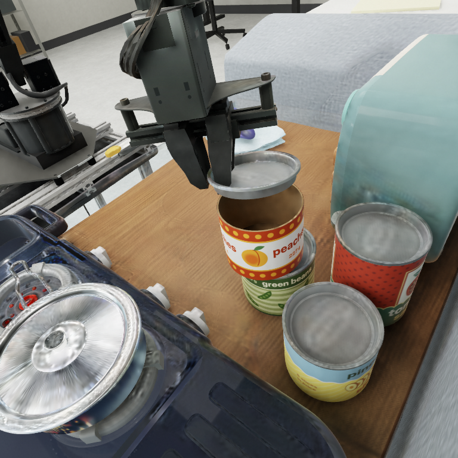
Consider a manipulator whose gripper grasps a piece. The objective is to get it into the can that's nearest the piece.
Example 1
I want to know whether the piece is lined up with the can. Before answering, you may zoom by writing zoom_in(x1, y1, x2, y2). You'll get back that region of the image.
zoom_in(130, 130, 310, 310)
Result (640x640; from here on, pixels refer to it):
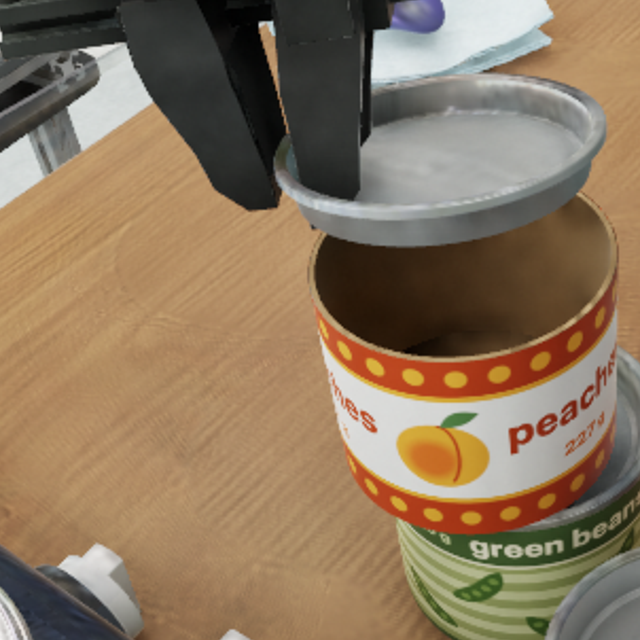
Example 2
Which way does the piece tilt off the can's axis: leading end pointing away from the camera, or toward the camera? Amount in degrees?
Toward, 10.5 degrees
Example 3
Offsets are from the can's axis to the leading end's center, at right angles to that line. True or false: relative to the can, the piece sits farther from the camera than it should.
True
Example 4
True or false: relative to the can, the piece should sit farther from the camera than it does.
False
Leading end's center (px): [441, 176]
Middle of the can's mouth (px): [459, 255]
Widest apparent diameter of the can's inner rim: 298 px
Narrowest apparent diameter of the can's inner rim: 186 px
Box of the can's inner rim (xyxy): [314, 170, 610, 357]
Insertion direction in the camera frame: [0.14, 0.72, 0.68]
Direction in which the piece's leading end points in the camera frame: [0.15, 0.83, 0.53]
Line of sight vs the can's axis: 51.3 degrees
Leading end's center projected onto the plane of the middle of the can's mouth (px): [449, 247]
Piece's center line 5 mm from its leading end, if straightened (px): [439, 155]
